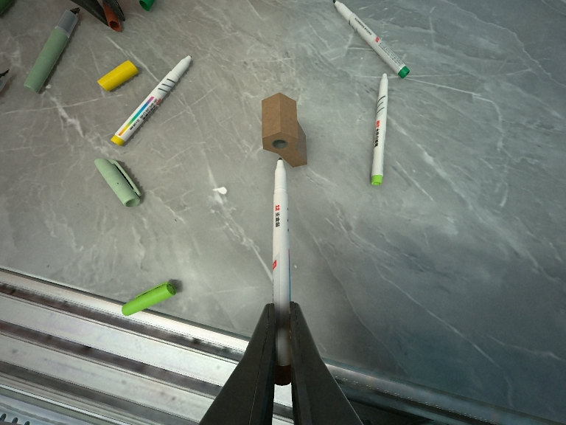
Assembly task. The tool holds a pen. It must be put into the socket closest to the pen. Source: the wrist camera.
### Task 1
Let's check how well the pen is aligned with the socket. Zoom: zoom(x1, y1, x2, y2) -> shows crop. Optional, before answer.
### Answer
zoom(230, 110, 330, 210)
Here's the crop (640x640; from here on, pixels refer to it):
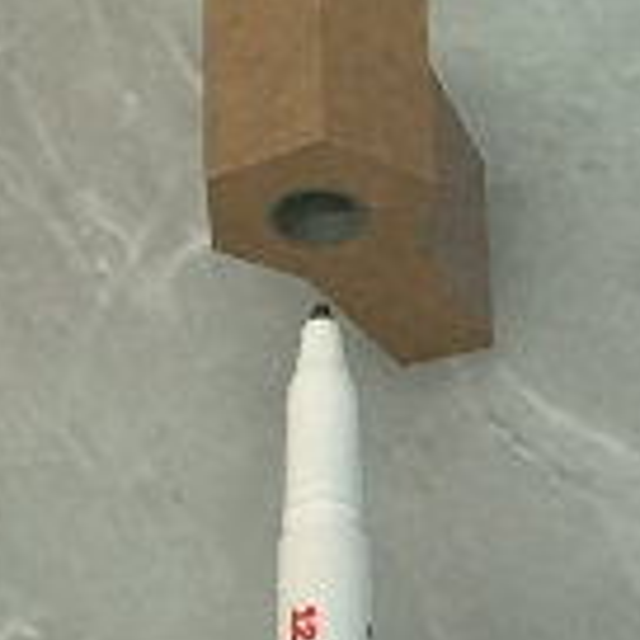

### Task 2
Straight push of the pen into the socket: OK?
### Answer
No. Swing the pen's rear end 13° away from the camera, pivoting on its leading end. Shift the pen 2.8 mm away from the camera. Then guide it straight in.

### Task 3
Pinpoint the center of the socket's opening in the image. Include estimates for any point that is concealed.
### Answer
[317, 218]

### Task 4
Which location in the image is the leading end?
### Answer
[321, 304]

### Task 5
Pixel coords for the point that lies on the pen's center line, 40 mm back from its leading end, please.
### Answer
[324, 600]

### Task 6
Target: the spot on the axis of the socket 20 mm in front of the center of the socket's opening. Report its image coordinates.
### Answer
[321, 367]

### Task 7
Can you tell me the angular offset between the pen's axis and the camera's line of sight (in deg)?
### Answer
49°

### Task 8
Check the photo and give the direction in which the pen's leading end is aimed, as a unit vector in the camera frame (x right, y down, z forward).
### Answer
[-0.01, -0.92, 0.40]

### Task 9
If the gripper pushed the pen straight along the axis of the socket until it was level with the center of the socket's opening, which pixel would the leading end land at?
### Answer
[318, 205]

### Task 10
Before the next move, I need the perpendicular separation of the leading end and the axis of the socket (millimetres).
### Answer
2.8 mm
